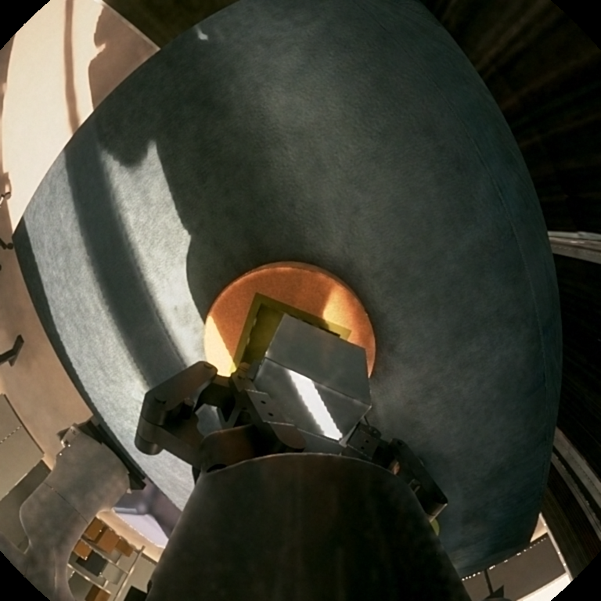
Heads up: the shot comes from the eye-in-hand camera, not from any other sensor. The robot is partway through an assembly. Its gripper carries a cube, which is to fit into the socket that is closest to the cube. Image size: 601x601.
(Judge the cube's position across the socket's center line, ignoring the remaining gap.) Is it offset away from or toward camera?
Toward

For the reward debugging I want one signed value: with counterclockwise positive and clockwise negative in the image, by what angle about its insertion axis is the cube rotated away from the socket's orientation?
-2°

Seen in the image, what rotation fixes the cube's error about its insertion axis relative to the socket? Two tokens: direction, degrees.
anticlockwise 2

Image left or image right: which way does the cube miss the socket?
Image right

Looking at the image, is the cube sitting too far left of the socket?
No
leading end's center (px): (307, 366)
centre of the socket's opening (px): (285, 354)
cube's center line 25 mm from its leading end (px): (305, 383)
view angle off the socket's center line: 28°
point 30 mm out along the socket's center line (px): (280, 371)
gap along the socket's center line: 21.1 mm
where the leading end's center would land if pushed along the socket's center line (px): (309, 355)
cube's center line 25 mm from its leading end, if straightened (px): (305, 383)
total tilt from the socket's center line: 1°
